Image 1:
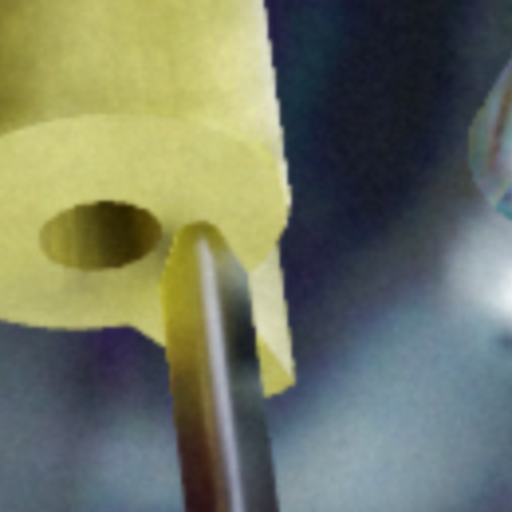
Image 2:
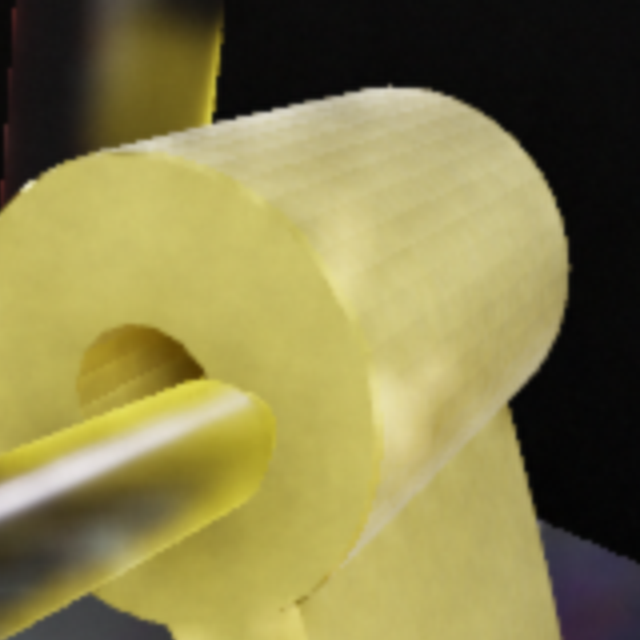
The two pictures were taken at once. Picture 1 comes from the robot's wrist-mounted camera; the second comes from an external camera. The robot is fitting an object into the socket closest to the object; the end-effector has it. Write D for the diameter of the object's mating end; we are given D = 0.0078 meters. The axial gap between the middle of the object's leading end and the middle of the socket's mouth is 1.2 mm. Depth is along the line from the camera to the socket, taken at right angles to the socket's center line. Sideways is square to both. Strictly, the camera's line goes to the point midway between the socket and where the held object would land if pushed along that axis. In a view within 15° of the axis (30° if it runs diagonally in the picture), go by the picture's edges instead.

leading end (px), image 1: (197, 235)
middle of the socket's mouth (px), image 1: (100, 237)
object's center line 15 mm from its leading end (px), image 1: (216, 389)
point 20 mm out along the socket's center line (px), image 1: (123, 451)
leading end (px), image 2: (249, 425)
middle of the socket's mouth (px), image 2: (144, 403)
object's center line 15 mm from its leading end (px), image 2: (116, 489)
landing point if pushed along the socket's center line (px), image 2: (258, 419)
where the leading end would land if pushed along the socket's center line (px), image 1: (196, 223)
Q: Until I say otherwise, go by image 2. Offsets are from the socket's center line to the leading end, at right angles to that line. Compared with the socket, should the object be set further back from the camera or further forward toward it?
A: Further back
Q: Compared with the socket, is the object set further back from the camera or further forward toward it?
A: Further forward
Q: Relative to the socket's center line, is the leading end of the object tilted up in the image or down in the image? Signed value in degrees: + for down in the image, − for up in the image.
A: 4
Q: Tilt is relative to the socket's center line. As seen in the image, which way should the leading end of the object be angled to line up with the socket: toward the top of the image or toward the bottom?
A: top
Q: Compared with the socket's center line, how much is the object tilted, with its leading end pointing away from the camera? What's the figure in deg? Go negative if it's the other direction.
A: 3
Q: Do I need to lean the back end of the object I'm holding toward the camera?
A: No.
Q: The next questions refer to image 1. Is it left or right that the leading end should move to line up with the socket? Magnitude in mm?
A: 8.6 mm left
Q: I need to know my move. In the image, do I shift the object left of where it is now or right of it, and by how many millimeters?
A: Left of it, 8.6 mm
